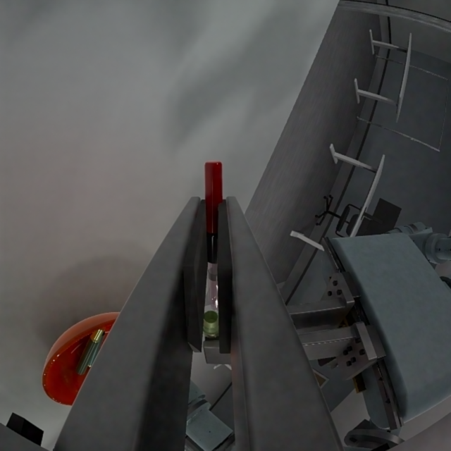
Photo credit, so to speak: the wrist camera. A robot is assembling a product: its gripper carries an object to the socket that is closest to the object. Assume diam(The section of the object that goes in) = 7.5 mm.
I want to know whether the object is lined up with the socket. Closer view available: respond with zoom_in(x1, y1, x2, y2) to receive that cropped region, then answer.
zoom_in(150, 250, 250, 350)
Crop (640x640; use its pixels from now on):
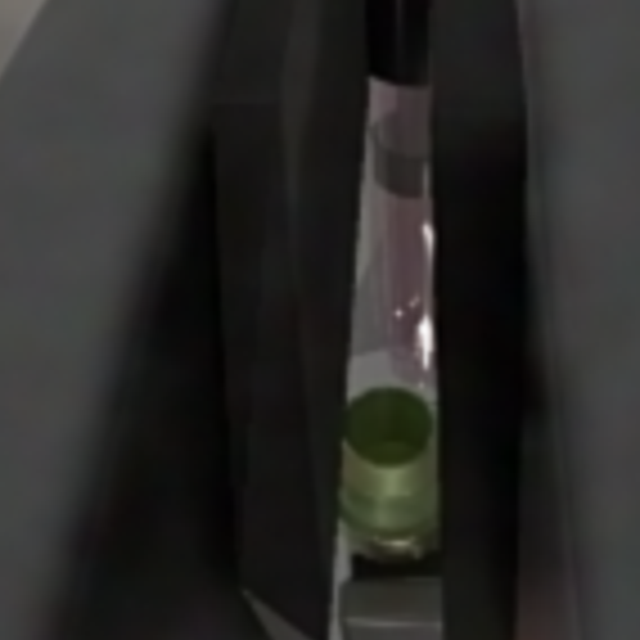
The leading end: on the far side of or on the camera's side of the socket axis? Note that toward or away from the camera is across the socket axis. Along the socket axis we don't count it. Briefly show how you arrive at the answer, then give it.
Leading end at [424, 362], socket at [387, 425]
Gap along the axis ≈ 3.3 mm
Pushed straight in, it lands at [424, 384]
Its miss has a component of 40.0 px away from the camera
Scale that way ≈ 10.46 px/mm
Offset = 40.0 / 10.46 = 3.8 mm
Answer: Far side
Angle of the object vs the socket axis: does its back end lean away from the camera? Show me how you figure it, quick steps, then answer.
If it were straight, the object would be seen about 33° from end-on
It's seen about 44° from end-on
Its back end leans 44 - 33 = 11° away from the camera, so its leading end points towards the camera
Answer: Yes
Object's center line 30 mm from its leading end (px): [415, 50]
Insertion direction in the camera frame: [-0.01, 0.80, 0.60]
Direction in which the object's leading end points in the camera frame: [0.00, 0.90, 0.43]
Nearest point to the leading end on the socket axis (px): [385, 404]
